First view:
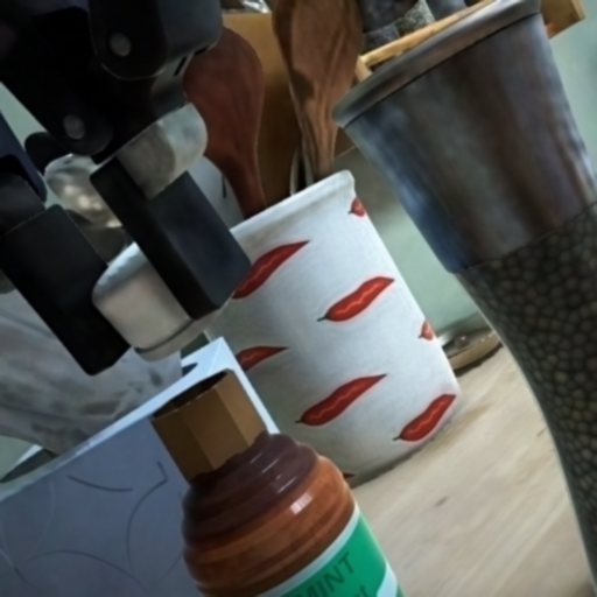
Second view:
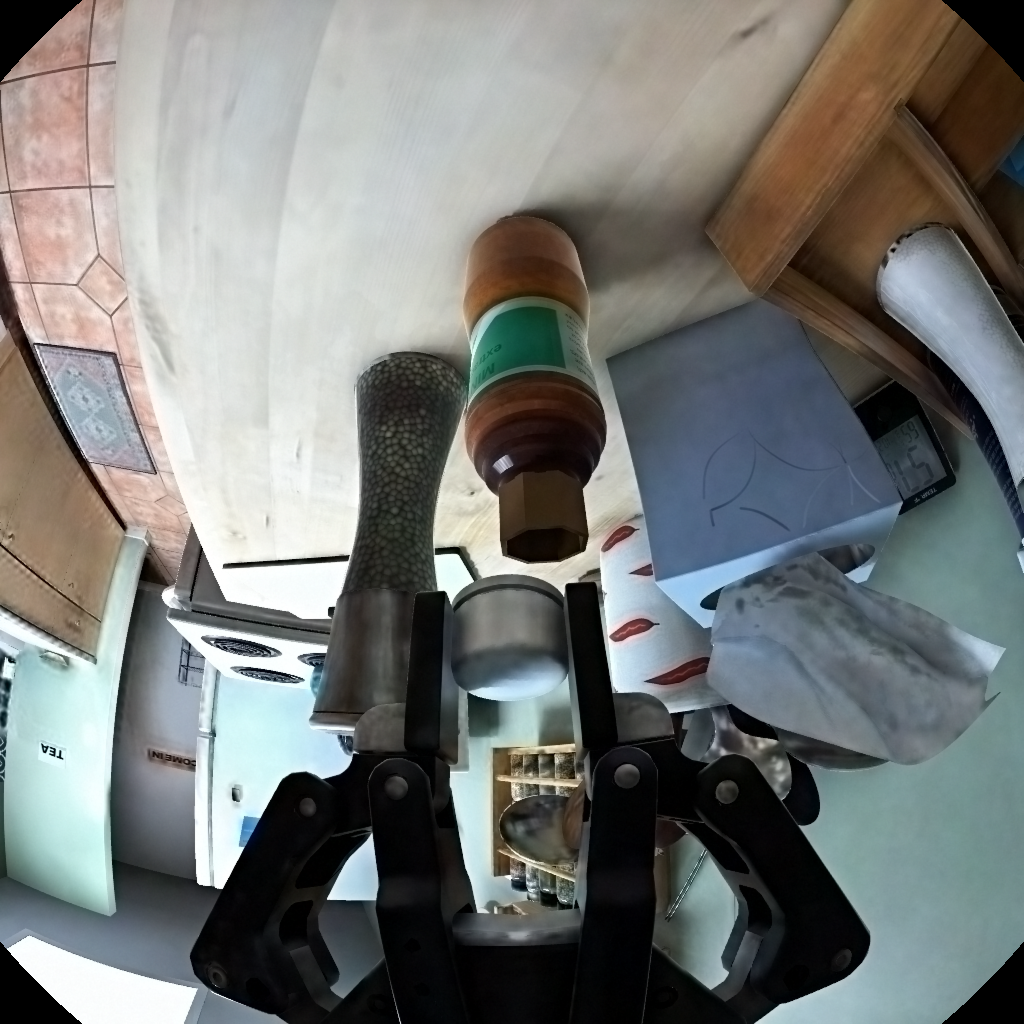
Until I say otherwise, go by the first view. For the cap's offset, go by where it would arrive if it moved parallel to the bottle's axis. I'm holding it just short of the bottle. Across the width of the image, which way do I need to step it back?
To the left.
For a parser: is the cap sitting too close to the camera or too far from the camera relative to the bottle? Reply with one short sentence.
It is too close to the camera.
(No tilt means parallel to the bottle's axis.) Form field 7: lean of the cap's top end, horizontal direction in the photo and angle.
Left, 13°
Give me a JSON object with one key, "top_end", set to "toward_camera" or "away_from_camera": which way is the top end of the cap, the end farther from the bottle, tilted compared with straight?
{"top_end": "toward_camera"}
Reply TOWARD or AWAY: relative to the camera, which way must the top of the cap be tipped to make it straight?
AWAY
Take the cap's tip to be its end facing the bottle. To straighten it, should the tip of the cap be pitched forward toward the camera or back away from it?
The tip should be pitched forward toward the camera.
